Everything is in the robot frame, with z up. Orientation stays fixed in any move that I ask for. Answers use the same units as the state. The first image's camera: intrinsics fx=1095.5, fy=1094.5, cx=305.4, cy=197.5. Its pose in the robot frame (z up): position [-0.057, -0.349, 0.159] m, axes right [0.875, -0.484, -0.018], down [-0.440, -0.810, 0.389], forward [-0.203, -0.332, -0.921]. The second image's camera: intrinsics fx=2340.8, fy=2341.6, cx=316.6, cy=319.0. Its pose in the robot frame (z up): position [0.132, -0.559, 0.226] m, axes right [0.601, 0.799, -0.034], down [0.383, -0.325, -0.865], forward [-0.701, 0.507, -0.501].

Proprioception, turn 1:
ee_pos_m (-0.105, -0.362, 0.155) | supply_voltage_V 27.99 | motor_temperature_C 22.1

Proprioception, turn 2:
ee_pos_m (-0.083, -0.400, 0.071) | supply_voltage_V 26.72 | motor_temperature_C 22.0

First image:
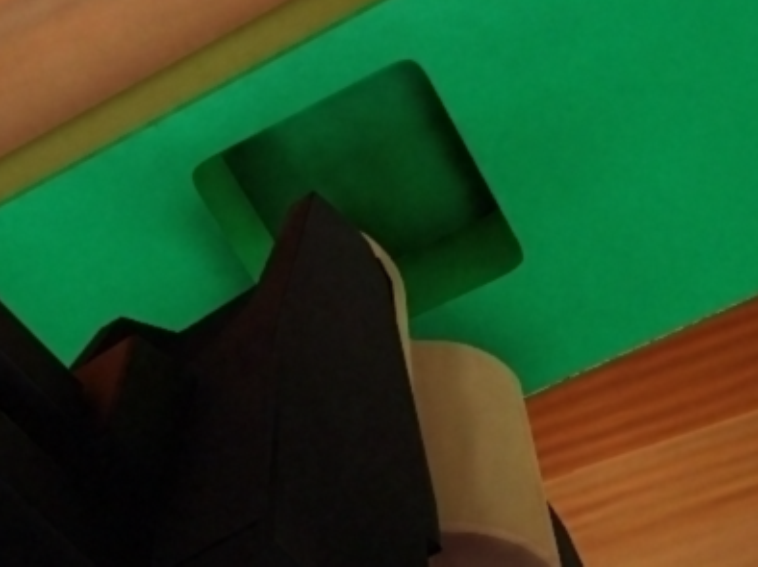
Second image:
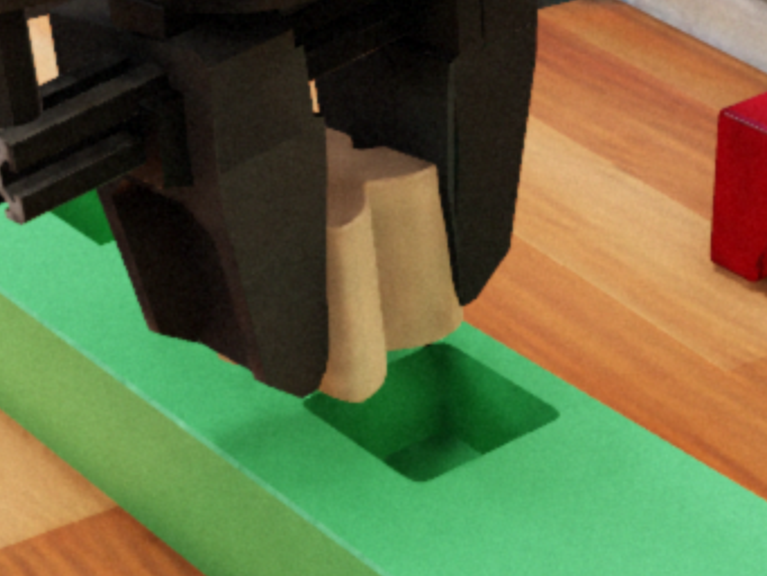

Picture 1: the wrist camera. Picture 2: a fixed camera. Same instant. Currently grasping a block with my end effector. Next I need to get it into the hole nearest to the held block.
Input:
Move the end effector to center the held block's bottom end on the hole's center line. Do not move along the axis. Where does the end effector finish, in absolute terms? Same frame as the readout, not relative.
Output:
(-0.076, -0.390, 0.071)

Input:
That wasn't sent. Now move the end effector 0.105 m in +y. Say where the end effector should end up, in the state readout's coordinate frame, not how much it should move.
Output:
(-0.083, -0.295, 0.071)
